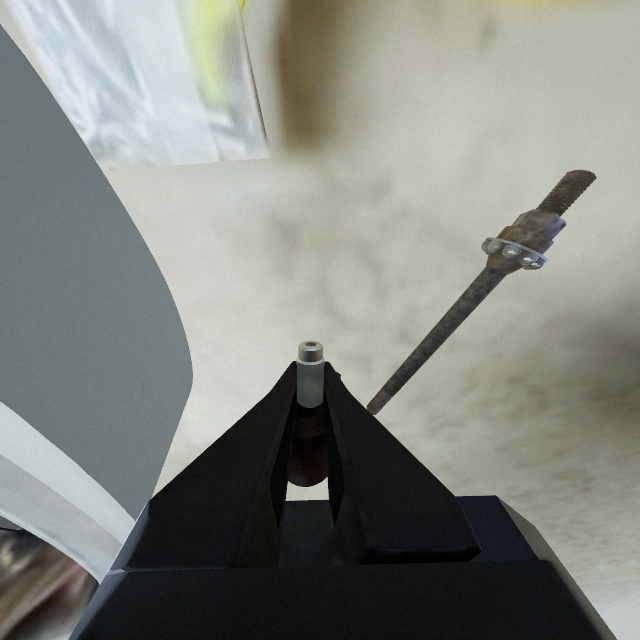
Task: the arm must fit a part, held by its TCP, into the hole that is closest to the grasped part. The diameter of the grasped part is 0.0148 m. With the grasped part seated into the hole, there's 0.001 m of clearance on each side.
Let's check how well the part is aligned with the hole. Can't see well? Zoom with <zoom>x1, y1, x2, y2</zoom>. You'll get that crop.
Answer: <zoom>230, 350, 350, 470</zoom>
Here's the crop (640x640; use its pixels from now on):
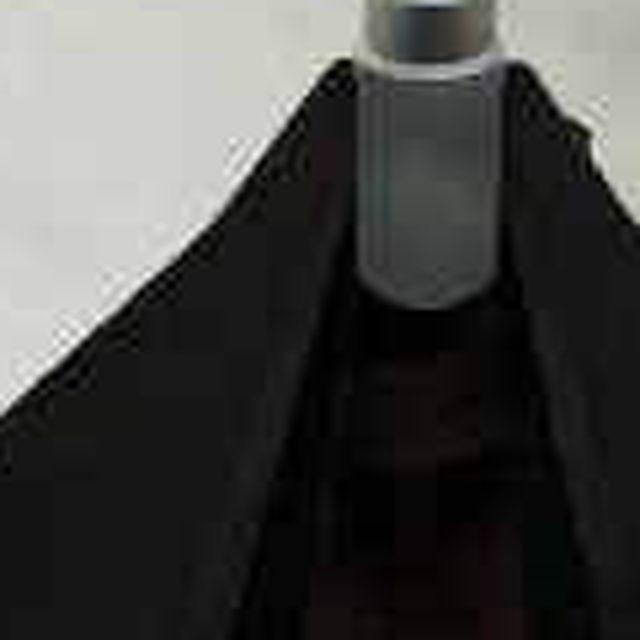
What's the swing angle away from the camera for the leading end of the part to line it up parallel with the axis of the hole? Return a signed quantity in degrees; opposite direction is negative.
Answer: +13
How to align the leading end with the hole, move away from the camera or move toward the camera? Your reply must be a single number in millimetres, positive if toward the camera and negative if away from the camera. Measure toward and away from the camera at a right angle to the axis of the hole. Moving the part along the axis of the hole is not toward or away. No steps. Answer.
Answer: -0.4
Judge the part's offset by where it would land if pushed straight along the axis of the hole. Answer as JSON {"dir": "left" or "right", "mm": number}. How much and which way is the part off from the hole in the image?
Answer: {"dir": "right", "mm": 1.7}
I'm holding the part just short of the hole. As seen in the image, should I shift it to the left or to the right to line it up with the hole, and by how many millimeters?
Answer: To the left, 1.7 mm
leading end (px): x=427, y=274
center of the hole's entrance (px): x=410, y=287
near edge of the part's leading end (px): x=427, y=320
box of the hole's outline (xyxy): [330, 225, 489, 358]
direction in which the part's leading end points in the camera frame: [-0.02, 0.97, 0.23]
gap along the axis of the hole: 2.4 mm
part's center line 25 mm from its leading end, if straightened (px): x=430, y=86
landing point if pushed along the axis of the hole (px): x=426, y=290
